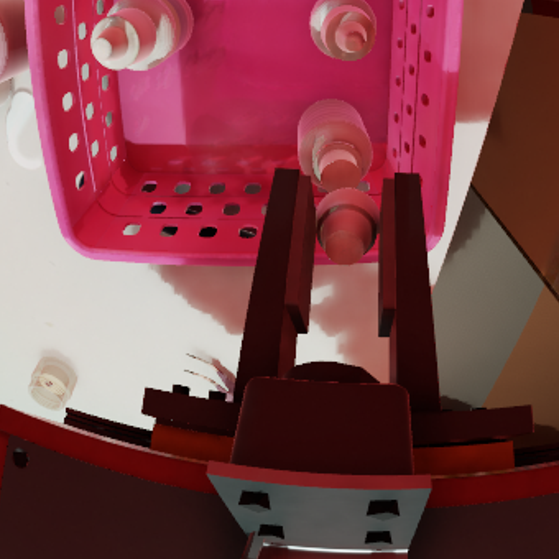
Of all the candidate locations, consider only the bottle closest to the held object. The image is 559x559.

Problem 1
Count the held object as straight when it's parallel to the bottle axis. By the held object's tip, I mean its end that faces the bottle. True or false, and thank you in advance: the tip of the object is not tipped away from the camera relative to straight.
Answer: False
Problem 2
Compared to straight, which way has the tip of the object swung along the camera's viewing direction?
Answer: Away from the camera
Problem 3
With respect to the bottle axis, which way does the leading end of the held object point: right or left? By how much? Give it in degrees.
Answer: Right, 5.7 degrees
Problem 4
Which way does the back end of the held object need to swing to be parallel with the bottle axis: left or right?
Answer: Right
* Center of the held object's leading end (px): (347, 218)
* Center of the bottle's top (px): (340, 177)
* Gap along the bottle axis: 29.7 mm
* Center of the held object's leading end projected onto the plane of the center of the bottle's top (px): (339, 177)
